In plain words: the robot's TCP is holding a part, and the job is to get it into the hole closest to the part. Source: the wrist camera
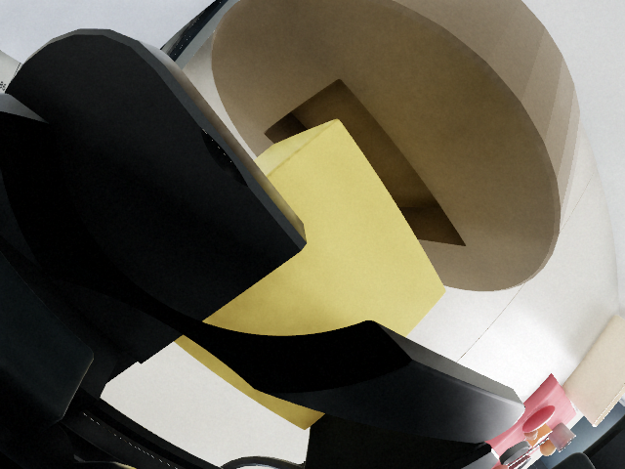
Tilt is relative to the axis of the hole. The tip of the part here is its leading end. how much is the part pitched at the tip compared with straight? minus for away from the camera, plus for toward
+3.0°

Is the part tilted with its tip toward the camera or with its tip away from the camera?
It's tilted 3.0° with its tip toward the camera.

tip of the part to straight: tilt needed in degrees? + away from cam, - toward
+3.0°

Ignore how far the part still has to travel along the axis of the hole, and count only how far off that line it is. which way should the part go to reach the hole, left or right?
left

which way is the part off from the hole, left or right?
right

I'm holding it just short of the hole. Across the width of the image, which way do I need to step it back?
To the left.

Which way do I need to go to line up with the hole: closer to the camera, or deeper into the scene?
Closer to the camera.

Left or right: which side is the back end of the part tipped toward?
Left
